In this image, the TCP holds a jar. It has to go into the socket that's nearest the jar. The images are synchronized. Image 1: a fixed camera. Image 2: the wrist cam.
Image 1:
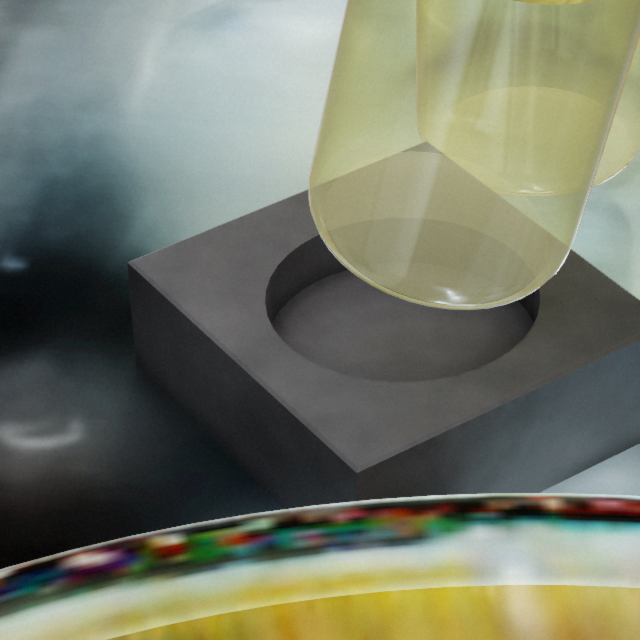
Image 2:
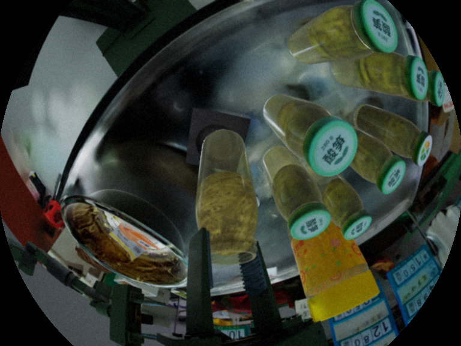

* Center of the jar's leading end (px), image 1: (436, 226)
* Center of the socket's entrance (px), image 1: (402, 296)
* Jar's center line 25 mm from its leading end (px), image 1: (458, 143)
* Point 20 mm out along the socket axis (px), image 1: (401, 224)
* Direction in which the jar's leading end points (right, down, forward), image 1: [-0.17, 0.71, 0.68]
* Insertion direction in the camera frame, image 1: [0.02, 0.80, 0.60]
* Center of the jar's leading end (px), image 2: (223, 146)
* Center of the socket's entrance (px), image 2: (215, 143)
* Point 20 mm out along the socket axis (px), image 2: (214, 148)
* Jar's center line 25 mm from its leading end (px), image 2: (224, 156)
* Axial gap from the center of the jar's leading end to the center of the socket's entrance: 13 mm
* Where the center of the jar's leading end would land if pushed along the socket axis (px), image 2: (223, 143)
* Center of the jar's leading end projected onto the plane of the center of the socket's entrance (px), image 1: (436, 271)
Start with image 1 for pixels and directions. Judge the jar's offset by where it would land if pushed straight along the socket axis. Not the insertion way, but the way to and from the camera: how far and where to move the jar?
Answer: 10 mm closer to the camera
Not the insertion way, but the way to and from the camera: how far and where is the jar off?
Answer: 10 mm too far from the camera
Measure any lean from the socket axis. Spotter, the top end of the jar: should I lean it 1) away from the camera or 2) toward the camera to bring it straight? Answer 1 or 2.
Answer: 1
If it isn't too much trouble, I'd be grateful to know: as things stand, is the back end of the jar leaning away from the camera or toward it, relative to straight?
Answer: Toward
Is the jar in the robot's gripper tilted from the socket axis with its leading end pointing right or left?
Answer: Left
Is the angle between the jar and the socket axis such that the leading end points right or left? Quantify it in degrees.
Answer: 11° left
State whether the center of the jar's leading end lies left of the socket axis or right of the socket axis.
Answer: Right
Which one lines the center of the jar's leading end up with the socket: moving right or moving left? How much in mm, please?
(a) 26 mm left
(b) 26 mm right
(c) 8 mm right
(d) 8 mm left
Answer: d
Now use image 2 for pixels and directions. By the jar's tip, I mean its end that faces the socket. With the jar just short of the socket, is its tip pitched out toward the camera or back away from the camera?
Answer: Out toward the camera
